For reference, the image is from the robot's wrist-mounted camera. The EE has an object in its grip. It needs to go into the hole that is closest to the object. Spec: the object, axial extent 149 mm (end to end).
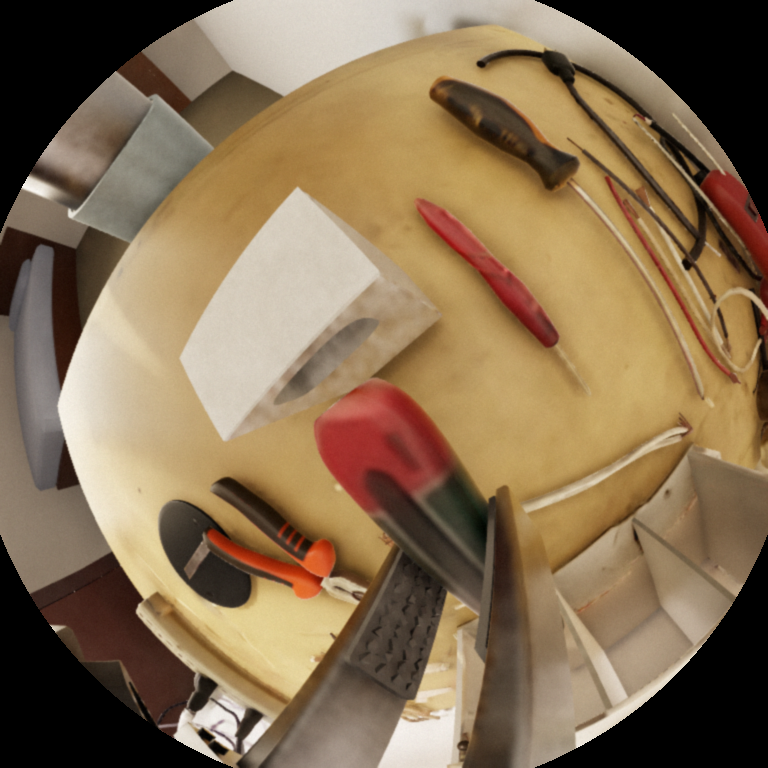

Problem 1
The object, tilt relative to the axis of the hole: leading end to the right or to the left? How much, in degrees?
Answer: 0°

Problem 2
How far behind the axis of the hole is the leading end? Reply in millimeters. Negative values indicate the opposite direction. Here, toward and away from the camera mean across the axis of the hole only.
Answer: +3.2

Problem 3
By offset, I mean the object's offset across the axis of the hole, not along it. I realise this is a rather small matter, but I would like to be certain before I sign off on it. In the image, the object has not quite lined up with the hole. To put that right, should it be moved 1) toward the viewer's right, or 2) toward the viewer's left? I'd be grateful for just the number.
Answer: 1
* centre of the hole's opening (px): (325, 363)
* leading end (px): (342, 398)
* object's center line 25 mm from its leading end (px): (400, 471)
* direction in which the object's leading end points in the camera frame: [-0.61, -0.79, 0.00]
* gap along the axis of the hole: 9.5 mm
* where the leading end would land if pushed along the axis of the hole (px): (321, 370)
